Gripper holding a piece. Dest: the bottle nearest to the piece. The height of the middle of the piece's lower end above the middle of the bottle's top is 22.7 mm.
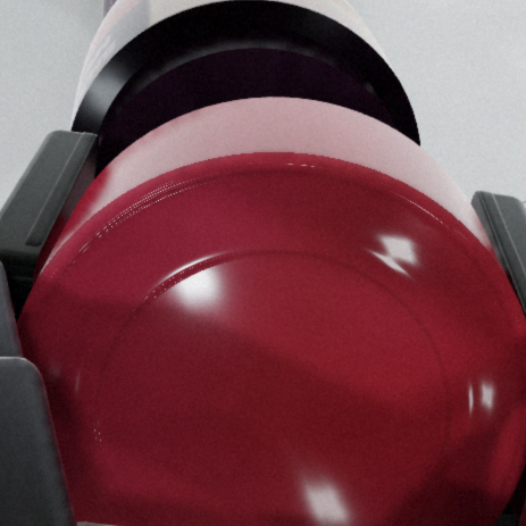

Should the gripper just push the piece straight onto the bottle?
Not yet. Swing the piece's back end 5° right and 4° away from the camera, pivoting on its leading end. Move the piece 3.4 mm toward the camera. Then slide it straight on.
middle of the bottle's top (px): (253, 205)
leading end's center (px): (275, 313)
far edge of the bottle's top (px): (279, 349)
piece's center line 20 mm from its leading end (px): (273, 404)
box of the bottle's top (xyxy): [86, 47, 413, 351]
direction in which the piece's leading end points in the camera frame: [-0.04, -0.23, 0.97]
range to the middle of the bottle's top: 14.9 cm
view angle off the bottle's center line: 23°
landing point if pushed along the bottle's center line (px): (259, 228)
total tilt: 6°
